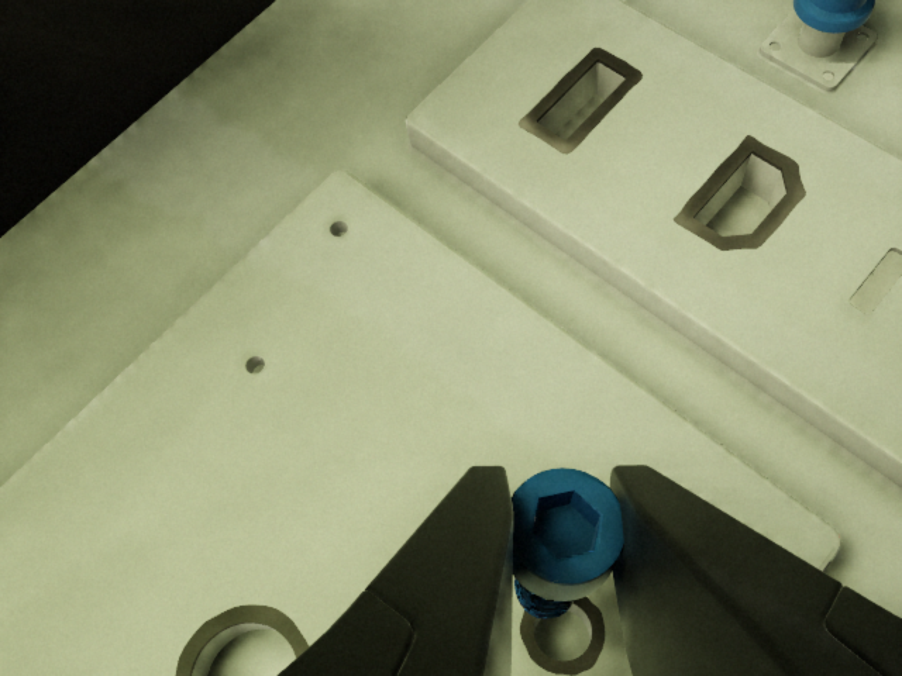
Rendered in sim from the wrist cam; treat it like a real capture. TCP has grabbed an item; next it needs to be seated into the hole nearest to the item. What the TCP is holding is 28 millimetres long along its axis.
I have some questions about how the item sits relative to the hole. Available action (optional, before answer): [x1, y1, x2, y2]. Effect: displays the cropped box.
[460, 476, 660, 676]
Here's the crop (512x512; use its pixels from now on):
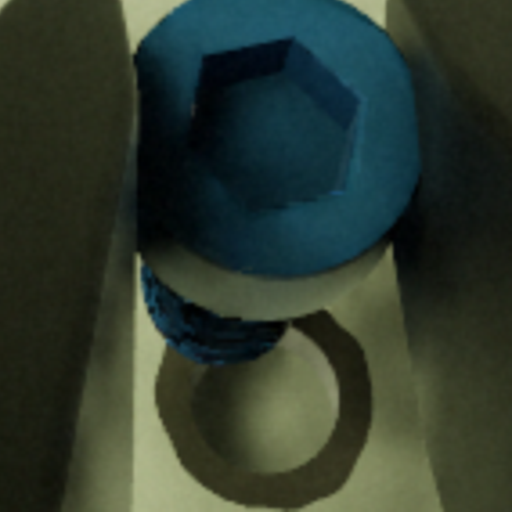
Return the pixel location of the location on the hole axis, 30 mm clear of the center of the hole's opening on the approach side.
[273, 312]
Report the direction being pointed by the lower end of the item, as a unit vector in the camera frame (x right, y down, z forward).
[0.01, 0.47, 0.88]
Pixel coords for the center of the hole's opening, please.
[264, 395]
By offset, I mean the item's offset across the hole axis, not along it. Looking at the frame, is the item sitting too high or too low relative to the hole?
Too high
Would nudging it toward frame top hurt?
Yes
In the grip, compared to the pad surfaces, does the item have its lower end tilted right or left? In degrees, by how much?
0°
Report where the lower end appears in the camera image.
[219, 284]
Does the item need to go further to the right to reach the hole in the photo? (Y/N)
Y
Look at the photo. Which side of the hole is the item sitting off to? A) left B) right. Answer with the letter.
A
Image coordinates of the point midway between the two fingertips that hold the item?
[211, 83]
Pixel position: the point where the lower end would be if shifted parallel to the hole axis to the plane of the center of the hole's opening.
[220, 344]
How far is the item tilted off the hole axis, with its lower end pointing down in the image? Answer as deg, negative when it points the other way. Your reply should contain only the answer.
4
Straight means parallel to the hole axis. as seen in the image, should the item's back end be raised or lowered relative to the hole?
it should be lowered.
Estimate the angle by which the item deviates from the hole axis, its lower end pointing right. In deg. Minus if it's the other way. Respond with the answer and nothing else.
-5
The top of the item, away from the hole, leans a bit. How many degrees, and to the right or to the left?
5° to the right
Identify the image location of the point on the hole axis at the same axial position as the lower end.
[270, 342]
